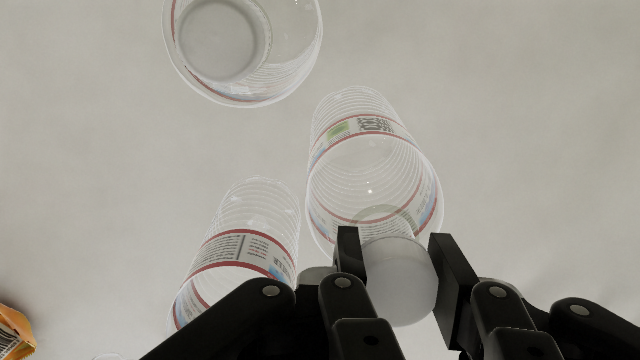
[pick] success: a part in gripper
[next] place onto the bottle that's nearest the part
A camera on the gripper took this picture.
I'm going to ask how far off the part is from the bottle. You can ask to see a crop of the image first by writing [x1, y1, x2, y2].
[250, 160, 450, 360]
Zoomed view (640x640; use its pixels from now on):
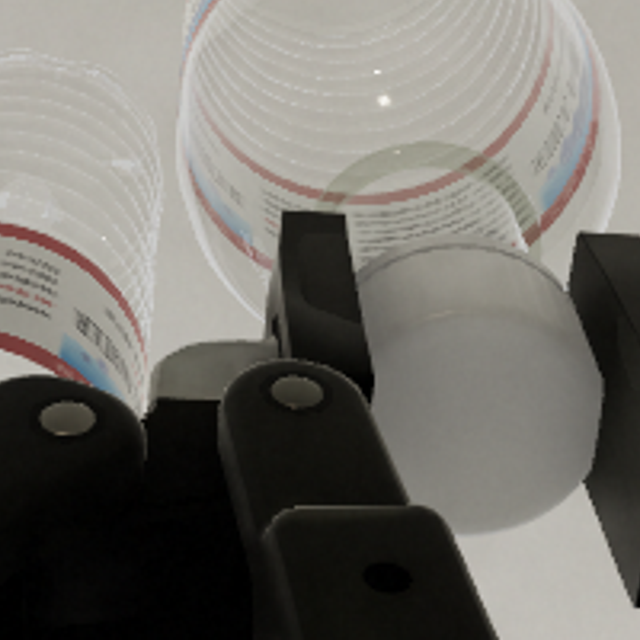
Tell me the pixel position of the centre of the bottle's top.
[422, 255]
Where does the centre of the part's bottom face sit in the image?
[449, 351]
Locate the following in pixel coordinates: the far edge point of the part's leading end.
[477, 458]
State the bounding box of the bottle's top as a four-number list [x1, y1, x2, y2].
[302, 145, 541, 359]
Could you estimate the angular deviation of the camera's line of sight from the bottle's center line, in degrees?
29
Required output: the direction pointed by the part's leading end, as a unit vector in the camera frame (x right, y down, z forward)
[-0.01, -0.34, 0.94]
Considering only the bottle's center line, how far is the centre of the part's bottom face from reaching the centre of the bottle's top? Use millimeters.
25.1 mm
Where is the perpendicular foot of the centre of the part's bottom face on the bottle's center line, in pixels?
[451, 365]
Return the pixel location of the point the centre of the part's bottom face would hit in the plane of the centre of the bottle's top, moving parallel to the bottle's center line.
[420, 242]
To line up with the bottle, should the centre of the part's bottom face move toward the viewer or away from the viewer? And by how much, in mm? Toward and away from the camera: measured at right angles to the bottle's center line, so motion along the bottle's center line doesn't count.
1.8 mm away
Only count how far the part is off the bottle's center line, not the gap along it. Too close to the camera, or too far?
Too close.
